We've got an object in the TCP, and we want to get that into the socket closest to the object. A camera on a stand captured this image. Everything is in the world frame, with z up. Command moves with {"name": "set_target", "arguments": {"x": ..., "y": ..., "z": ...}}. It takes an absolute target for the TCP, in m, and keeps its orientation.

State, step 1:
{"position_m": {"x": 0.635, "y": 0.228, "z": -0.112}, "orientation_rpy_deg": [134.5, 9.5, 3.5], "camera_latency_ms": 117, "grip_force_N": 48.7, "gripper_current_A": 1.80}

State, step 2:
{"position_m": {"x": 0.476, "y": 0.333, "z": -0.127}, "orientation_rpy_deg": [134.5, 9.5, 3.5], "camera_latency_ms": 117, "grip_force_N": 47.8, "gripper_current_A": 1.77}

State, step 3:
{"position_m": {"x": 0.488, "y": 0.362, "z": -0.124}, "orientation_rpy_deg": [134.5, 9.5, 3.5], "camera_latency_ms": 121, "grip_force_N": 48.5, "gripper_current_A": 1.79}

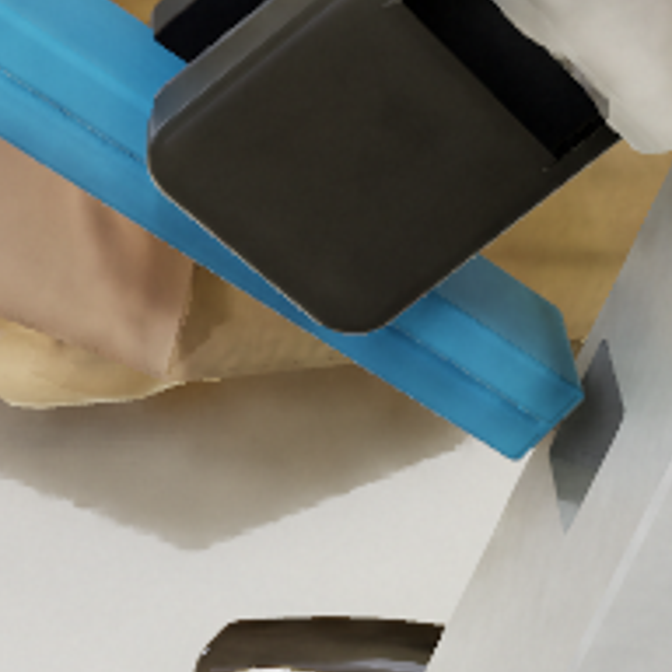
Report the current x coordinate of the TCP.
0.488
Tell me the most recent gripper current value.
1.79 A
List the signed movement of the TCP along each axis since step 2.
{"x": 0.012, "y": 0.029, "z": 0.003}
